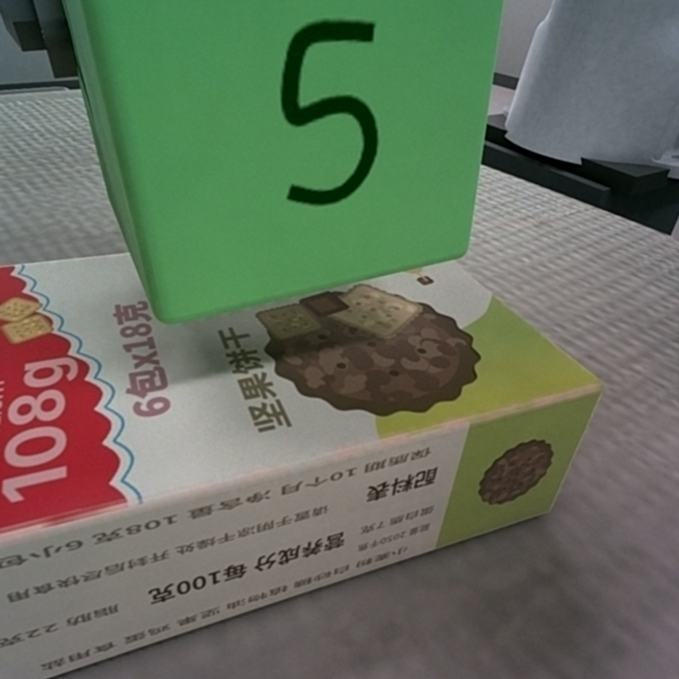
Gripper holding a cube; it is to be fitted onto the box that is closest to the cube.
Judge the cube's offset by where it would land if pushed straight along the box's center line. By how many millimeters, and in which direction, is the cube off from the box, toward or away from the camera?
7.1 mm away from the camera

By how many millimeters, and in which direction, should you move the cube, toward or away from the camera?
7.1 mm toward the camera

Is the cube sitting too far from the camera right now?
Yes

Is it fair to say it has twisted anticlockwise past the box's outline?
Yes

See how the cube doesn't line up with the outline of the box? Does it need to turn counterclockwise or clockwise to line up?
clockwise

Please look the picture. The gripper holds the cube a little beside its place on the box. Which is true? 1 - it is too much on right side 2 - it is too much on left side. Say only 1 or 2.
1

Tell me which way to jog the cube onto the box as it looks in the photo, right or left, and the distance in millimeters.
Left, 3.6 millimeters

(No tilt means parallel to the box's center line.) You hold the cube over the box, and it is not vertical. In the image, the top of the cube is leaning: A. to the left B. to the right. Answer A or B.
A

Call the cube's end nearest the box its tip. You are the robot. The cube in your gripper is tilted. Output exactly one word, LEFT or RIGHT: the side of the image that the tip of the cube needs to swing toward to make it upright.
LEFT

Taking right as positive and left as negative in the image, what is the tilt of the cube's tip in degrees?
5°
